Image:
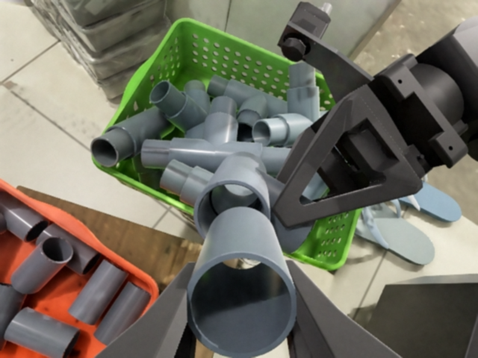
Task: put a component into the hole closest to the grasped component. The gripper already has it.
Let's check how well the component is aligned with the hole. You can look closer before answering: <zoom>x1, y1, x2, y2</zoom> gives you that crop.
<zoom>80, 78, 360, 358</zoom>
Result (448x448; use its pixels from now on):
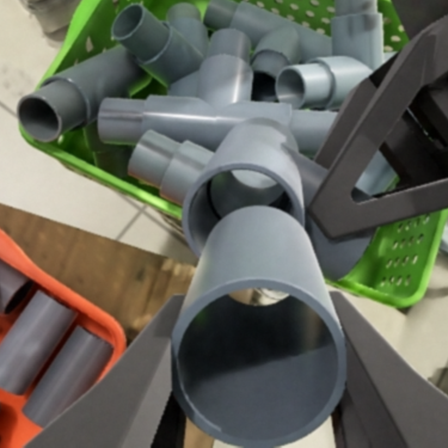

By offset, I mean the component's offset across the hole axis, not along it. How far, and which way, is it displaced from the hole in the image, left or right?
7 mm right

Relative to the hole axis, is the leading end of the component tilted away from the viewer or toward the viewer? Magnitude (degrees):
away, 7°

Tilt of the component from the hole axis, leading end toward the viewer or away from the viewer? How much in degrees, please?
away, 7°

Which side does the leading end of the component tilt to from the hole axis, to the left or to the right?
left

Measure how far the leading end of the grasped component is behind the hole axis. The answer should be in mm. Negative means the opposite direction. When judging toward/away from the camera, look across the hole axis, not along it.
5

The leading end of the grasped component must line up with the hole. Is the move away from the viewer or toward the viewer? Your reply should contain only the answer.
toward
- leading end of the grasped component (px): [258, 259]
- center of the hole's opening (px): [242, 221]
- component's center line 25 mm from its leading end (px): [258, 293]
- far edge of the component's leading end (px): [248, 310]
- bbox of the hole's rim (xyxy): [189, 169, 296, 271]
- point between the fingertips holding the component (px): [256, 315]
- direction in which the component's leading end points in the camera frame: [0.01, -0.12, 0.99]
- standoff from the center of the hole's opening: 14 mm
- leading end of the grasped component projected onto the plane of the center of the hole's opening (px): [261, 239]
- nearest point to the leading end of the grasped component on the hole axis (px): [237, 239]
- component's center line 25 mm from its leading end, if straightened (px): [251, 304]
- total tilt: 7°
